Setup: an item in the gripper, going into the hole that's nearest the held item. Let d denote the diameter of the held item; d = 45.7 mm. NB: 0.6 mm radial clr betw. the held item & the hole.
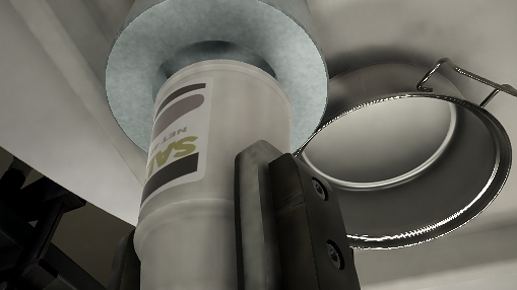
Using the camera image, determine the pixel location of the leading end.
[223, 116]
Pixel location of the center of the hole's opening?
[216, 98]
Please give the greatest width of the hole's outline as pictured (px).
129 px
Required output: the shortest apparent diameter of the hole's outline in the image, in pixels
105 px
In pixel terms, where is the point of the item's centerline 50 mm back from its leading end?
[213, 249]
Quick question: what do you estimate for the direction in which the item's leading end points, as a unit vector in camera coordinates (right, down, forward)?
[0.02, -0.62, 0.78]
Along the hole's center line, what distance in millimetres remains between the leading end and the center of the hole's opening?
14 mm
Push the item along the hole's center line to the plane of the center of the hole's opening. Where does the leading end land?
[225, 92]
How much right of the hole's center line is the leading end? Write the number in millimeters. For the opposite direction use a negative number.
+3
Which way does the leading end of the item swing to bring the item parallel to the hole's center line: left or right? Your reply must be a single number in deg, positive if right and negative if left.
0
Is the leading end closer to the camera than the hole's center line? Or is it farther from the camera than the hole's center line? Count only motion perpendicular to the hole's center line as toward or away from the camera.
closer
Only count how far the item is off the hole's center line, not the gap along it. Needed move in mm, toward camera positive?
-3 mm
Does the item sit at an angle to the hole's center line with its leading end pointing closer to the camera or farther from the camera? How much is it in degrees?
closer, 2°
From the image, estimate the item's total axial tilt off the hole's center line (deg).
2°
